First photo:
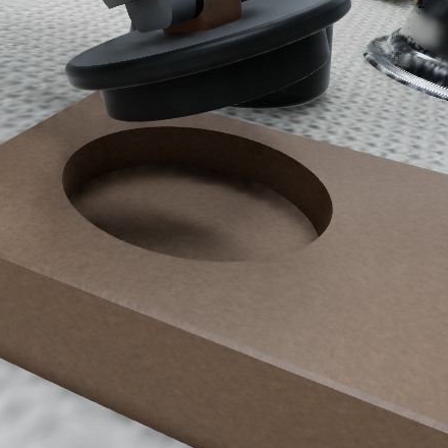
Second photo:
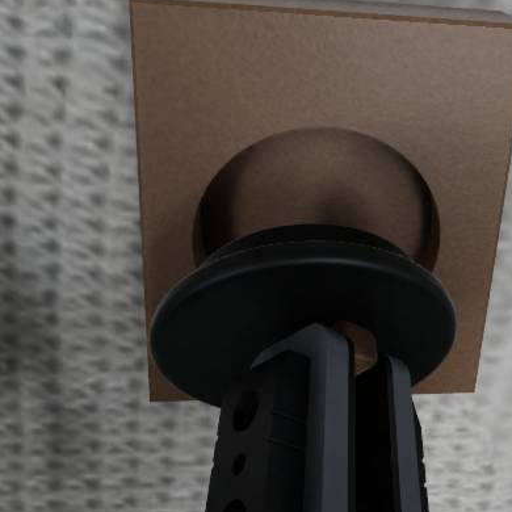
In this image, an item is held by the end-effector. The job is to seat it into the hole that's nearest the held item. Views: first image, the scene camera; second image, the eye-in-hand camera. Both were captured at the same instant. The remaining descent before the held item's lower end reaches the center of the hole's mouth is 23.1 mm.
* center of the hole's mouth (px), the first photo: (197, 181)
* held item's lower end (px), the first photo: (215, 81)
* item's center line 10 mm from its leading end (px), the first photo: (203, 35)
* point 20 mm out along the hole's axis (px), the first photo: (209, 98)
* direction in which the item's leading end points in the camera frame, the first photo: [0.27, 0.91, 0.31]
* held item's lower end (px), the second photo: (308, 296)
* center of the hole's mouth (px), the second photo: (319, 243)
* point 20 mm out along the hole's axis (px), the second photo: (321, 288)
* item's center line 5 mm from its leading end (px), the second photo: (308, 317)
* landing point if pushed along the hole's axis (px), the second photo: (308, 243)
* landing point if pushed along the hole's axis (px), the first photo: (201, 176)
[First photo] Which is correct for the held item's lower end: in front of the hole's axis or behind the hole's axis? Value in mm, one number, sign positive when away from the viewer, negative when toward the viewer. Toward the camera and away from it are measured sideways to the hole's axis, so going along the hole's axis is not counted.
3
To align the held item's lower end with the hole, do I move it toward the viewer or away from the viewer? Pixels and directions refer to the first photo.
toward
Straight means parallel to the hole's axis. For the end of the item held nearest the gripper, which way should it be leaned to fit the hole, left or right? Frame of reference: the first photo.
right
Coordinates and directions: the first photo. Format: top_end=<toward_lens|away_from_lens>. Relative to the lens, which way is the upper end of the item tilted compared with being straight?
top_end=away_from_lens
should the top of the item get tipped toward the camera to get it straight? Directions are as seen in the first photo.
yes
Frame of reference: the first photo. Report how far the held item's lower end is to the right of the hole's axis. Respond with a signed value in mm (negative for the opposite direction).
1
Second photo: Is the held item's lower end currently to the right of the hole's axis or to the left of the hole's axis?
left
